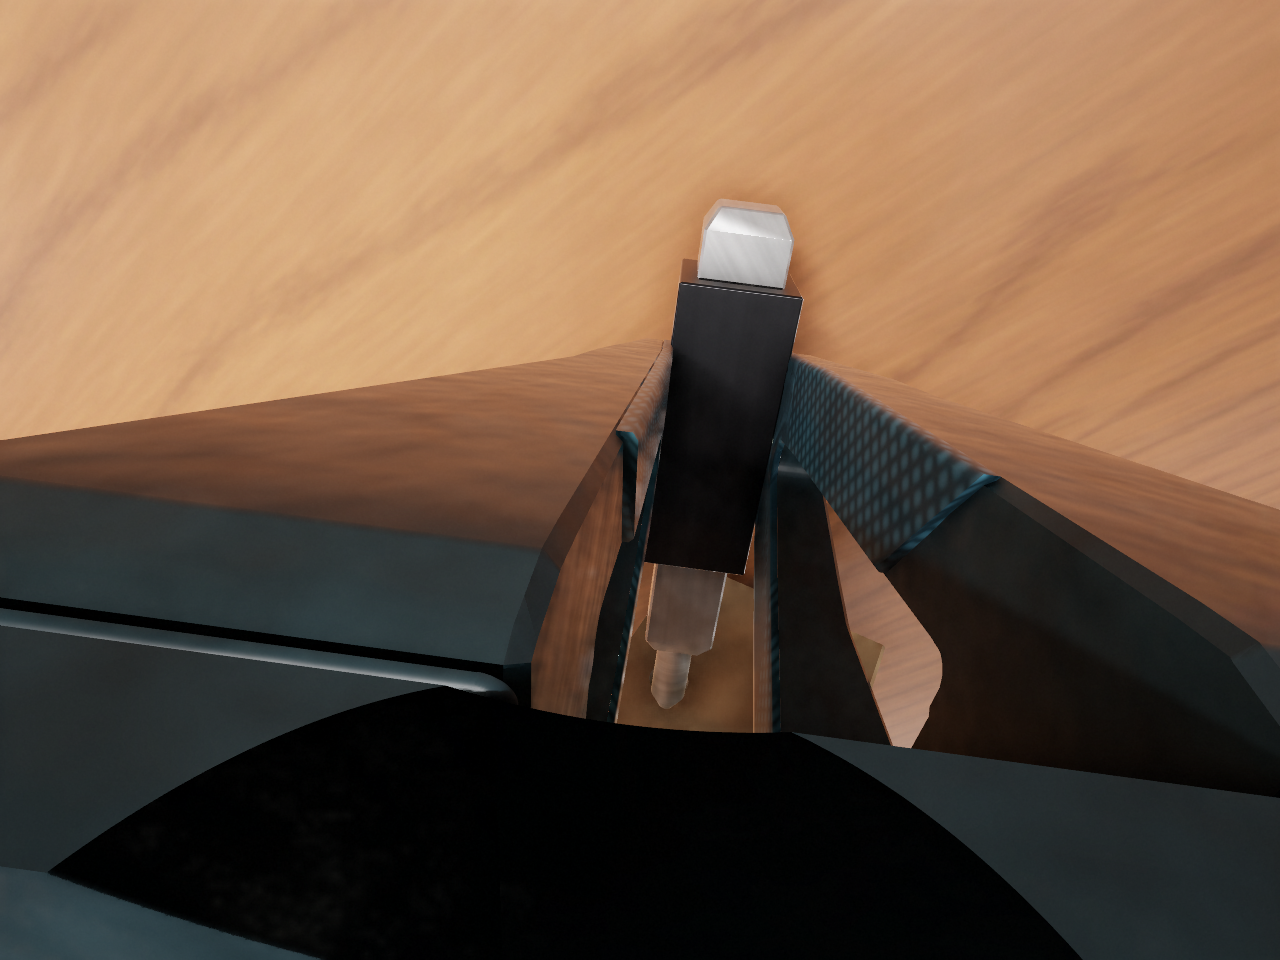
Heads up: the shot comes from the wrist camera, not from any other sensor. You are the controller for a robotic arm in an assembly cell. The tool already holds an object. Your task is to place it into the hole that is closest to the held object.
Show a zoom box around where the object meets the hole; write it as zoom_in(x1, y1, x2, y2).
zoom_in(510, 580, 810, 880)
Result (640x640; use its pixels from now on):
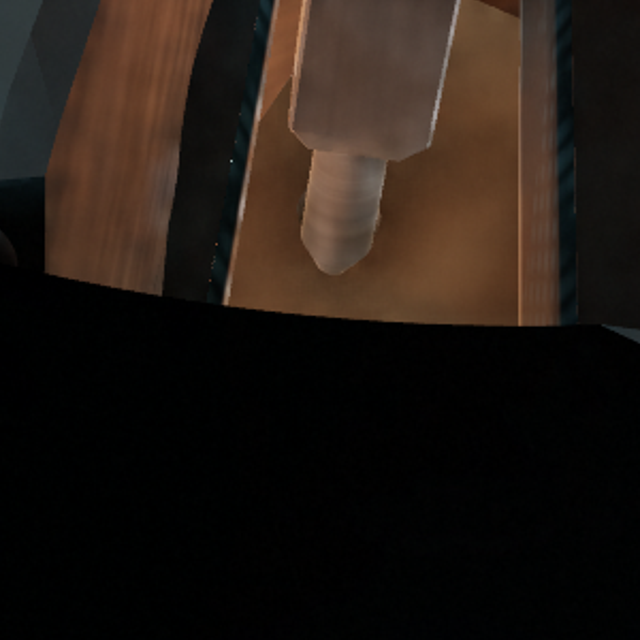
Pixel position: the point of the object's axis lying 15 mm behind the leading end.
(357, 114)
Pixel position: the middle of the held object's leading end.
(331, 265)
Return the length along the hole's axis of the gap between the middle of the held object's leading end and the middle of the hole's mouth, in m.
0.0021
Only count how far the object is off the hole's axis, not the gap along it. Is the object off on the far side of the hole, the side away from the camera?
No
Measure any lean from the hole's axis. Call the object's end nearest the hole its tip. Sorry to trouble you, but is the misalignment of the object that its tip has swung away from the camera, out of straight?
No
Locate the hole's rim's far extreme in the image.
(345, 178)
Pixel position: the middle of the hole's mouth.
(338, 212)
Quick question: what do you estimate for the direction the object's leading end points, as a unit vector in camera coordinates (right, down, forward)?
[-0.11, 0.88, 0.47]
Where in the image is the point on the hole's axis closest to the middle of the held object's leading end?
(341, 197)
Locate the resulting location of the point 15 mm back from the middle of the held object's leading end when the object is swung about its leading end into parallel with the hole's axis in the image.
(354, 145)
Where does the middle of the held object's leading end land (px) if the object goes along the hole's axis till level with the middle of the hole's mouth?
(328, 281)
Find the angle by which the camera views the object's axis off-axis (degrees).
45.3
